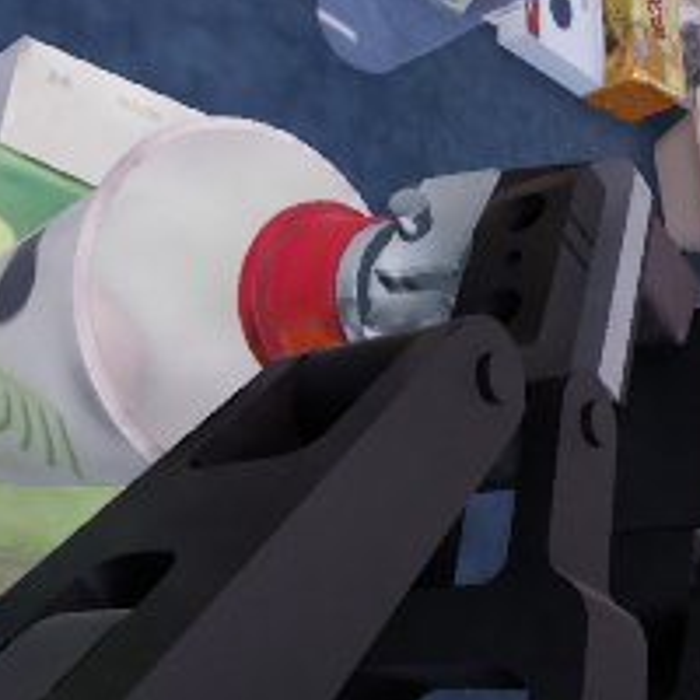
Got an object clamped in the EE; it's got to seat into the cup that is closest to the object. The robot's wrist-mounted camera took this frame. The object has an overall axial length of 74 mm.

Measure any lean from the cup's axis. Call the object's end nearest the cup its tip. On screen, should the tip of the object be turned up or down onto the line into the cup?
down
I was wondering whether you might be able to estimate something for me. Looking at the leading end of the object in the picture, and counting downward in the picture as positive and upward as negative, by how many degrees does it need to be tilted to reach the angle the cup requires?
+9°
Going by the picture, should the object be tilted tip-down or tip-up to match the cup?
tip-down
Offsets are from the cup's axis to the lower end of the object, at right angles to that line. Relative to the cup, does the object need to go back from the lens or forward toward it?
Forward toward the lens, 5.1 mm.
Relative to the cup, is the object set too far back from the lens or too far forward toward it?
Too far back from the lens, 5.1 mm.
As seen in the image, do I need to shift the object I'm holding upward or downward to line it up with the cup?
upward
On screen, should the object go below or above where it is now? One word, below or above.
above
